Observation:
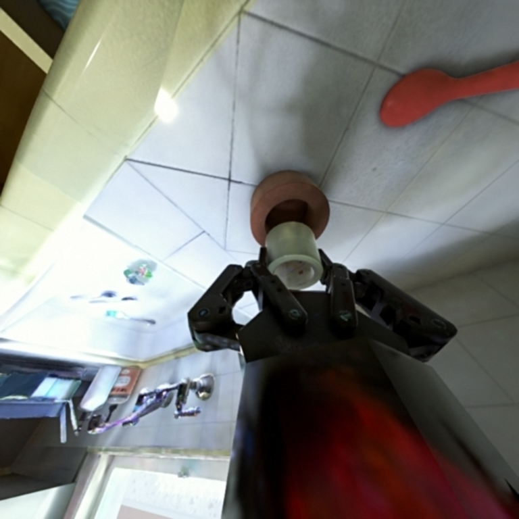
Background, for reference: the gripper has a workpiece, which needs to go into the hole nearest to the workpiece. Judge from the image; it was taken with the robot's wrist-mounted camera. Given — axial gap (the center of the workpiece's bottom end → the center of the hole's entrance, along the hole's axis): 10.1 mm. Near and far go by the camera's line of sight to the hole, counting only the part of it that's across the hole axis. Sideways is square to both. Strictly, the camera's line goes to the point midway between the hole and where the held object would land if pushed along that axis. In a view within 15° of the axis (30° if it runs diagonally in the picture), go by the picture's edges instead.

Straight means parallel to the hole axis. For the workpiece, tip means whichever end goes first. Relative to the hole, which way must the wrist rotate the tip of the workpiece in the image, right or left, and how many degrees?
Left, 7 degrees
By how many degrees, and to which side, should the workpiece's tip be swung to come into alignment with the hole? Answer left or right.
7 degrees, left
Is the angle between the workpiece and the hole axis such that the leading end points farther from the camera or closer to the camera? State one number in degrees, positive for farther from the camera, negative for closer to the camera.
0
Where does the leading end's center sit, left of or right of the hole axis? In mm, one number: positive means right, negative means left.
-7
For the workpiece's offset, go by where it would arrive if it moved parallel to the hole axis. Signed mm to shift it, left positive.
-7 mm
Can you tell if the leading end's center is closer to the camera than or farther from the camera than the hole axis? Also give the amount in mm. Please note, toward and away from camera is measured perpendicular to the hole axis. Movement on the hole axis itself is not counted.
farther, 17 mm
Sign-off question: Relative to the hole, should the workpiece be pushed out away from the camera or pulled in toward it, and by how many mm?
In toward the camera, 17 mm
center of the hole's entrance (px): x=289, y=224
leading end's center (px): x=289, y=242
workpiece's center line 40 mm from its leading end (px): x=292, y=268
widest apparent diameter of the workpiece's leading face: 49 px
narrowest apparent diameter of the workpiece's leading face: 37 px
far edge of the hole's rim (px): x=295, y=242
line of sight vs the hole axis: 34°
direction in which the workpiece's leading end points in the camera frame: [0.05, -0.73, 0.68]
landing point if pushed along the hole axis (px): x=287, y=237
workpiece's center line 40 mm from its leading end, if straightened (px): x=297, y=267
